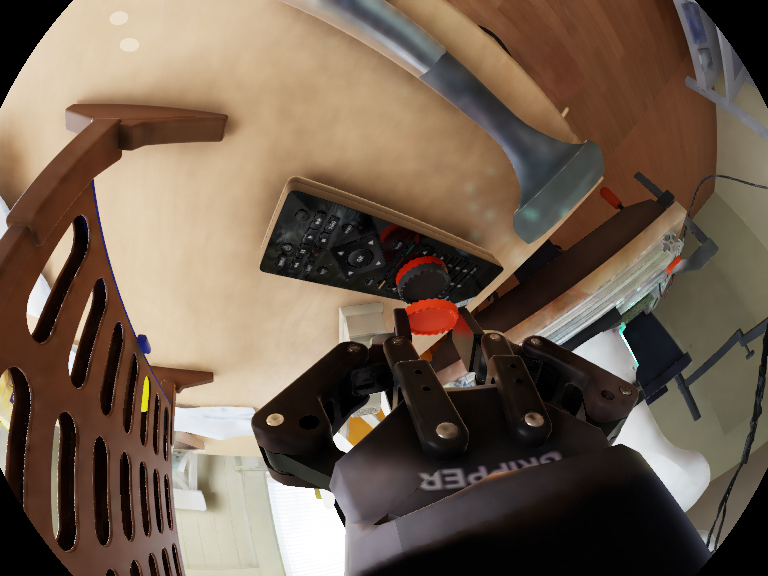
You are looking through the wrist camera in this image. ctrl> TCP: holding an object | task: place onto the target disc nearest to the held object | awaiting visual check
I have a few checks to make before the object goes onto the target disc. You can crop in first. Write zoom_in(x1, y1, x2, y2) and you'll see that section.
zoom_in(370, 240, 470, 340)
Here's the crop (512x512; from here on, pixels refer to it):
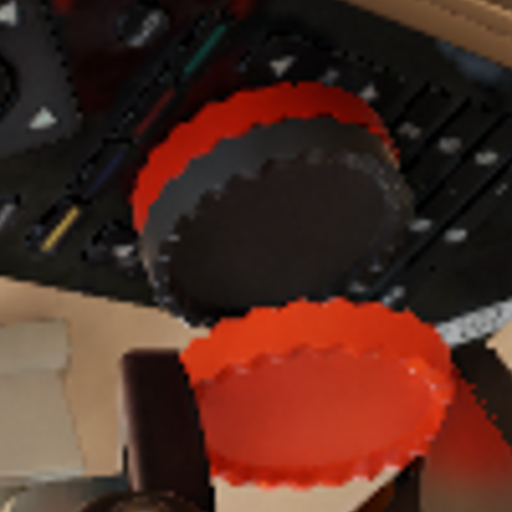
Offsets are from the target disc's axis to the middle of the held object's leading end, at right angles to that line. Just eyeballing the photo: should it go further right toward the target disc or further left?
It should go further right.
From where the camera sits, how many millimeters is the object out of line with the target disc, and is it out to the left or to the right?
3 mm, to the left
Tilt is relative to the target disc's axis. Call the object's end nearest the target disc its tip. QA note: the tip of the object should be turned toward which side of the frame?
Left
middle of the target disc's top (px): (285, 250)
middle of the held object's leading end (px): (307, 377)
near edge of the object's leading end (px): (275, 302)
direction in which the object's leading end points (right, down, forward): [-0.02, -0.81, 0.58]
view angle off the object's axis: 60.2°
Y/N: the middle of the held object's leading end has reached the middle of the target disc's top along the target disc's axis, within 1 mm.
no
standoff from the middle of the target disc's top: 17 mm
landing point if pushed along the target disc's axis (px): (259, 259)
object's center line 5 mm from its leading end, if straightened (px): (322, 413)
